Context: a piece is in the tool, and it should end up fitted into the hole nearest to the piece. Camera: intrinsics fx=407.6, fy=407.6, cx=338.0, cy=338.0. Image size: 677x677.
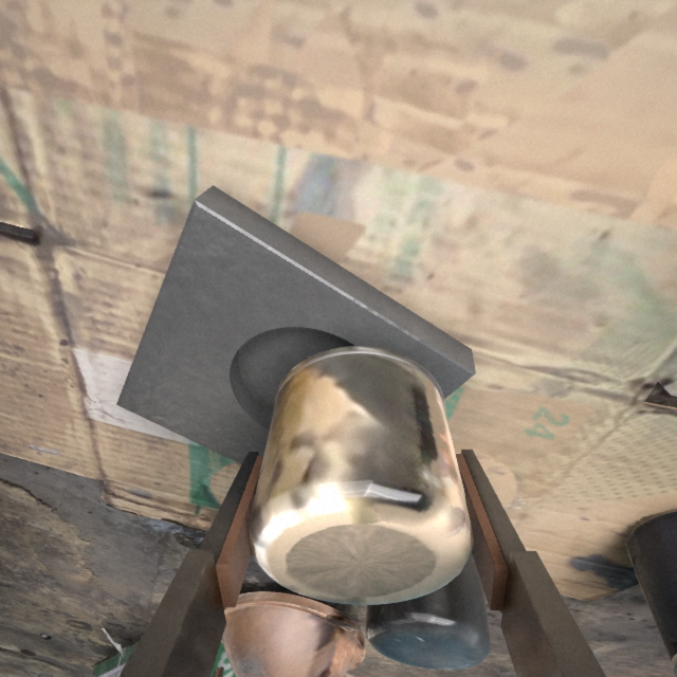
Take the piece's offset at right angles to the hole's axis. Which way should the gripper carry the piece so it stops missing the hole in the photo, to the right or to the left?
It should carry it to the left.
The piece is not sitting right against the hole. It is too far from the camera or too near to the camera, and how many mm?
Too near to the camera, by 13.4 mm.
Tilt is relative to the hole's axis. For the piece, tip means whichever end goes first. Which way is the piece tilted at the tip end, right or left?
Left
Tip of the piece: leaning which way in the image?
Left
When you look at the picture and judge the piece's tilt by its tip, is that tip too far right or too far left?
The tip is too far left.
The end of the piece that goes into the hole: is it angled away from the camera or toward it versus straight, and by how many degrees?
Away from the camera, 2°
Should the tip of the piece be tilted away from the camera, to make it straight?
No
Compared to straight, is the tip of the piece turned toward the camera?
No
